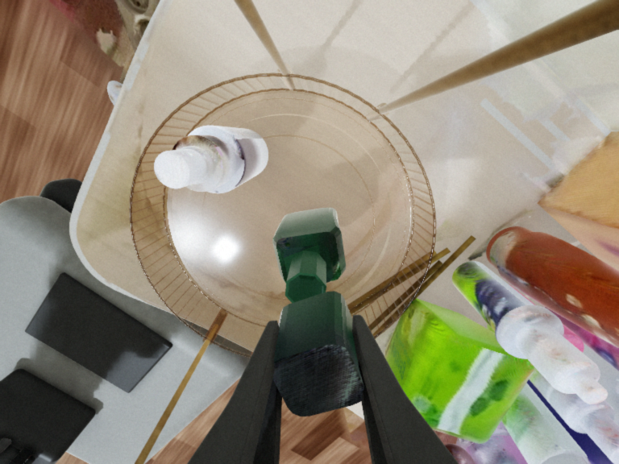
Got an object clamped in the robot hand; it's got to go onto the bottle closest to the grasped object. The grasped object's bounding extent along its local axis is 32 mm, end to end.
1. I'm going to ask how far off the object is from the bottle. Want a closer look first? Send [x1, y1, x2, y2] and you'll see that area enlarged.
[210, 210, 400, 400]
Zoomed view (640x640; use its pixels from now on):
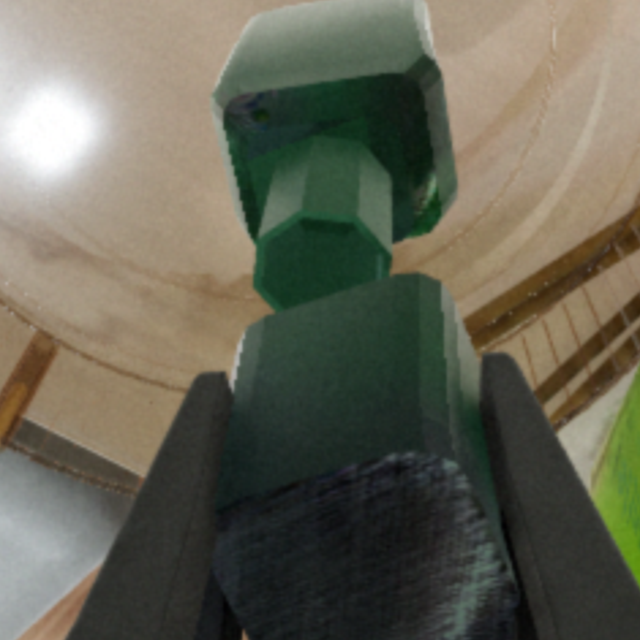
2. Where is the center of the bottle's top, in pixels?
[321, 271]
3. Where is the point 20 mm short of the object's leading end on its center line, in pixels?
[365, 492]
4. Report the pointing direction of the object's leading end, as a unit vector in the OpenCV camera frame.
[0.05, -0.27, 0.96]
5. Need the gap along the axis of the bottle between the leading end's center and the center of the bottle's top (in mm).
28.2
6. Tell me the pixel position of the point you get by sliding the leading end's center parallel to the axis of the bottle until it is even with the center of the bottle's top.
[370, 270]
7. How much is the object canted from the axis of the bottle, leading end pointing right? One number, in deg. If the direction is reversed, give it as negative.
1
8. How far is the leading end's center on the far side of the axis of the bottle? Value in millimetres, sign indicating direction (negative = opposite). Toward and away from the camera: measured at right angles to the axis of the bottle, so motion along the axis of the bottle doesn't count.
-0.8
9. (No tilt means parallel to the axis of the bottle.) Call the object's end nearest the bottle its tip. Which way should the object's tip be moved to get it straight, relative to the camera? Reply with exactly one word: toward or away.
toward
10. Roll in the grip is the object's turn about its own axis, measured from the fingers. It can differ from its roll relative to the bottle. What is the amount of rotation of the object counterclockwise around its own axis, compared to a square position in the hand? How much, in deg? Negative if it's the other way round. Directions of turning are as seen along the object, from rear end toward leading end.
16
